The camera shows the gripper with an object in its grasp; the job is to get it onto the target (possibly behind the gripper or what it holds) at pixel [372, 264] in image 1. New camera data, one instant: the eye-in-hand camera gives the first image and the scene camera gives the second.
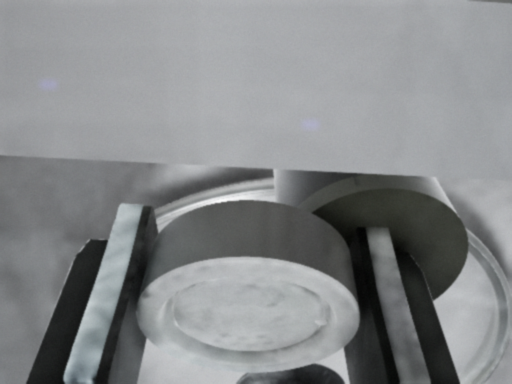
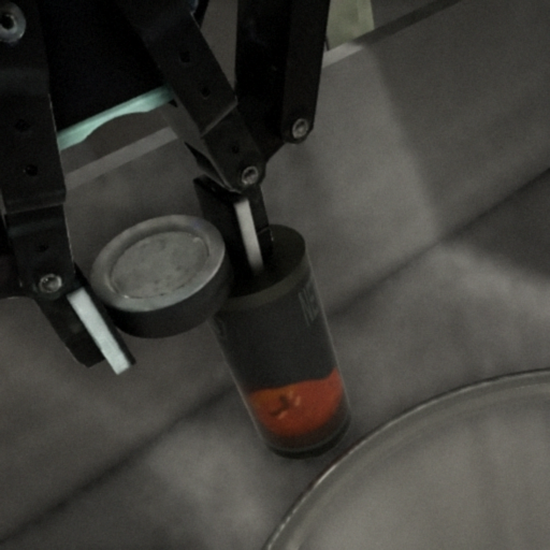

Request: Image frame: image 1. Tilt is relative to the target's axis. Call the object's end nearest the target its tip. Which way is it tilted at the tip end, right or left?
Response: right
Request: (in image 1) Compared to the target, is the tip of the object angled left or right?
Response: Right.
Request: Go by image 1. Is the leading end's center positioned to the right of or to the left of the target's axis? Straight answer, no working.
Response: Left
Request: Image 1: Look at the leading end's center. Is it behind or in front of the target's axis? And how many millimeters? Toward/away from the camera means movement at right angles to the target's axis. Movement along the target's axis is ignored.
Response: 8.1 mm in front
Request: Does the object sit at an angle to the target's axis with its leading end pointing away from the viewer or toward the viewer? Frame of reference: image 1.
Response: Toward
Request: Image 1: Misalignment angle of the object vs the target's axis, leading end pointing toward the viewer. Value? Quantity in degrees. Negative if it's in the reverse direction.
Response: +8.8
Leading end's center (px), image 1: [250, 268]
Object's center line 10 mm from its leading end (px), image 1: [249, 313]
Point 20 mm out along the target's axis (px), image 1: [397, 345]
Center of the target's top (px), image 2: [245, 258]
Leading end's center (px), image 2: [170, 287]
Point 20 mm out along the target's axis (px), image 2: [227, 206]
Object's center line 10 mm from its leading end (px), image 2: [160, 264]
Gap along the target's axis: 4.1 mm
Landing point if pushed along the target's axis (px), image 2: [175, 297]
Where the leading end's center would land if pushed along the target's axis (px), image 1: [250, 254]
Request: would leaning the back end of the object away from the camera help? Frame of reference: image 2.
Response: yes
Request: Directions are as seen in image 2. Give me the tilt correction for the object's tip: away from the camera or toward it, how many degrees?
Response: Toward the camera, 9.1°
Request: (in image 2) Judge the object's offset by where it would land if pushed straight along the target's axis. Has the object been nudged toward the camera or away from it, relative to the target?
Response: Toward it
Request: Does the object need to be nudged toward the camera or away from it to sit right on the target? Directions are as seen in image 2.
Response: Away from it
